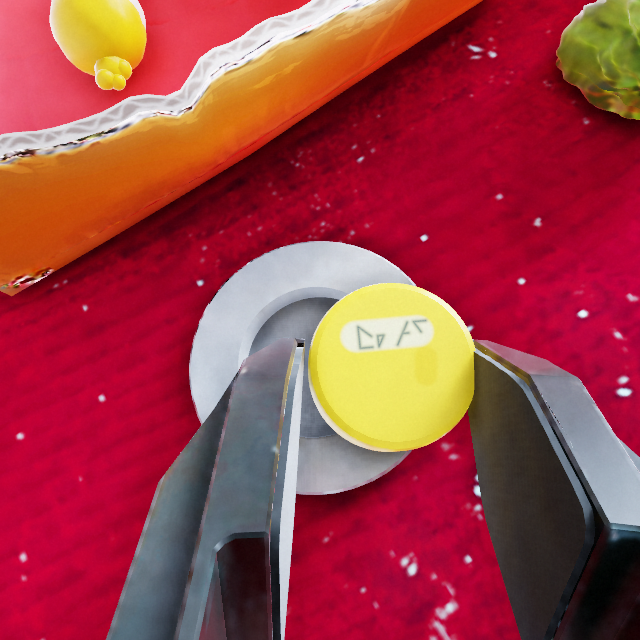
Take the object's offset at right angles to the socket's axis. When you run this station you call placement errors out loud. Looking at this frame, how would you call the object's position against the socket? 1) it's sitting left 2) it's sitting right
2
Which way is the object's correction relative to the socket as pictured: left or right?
Left
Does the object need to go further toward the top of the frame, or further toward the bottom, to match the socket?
Further toward the top
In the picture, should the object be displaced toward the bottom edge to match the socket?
No
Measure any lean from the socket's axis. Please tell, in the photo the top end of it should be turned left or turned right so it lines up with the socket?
left
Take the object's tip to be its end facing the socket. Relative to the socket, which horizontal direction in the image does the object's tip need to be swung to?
Right
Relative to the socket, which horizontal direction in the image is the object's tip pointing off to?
Left
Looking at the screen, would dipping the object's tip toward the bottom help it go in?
Yes
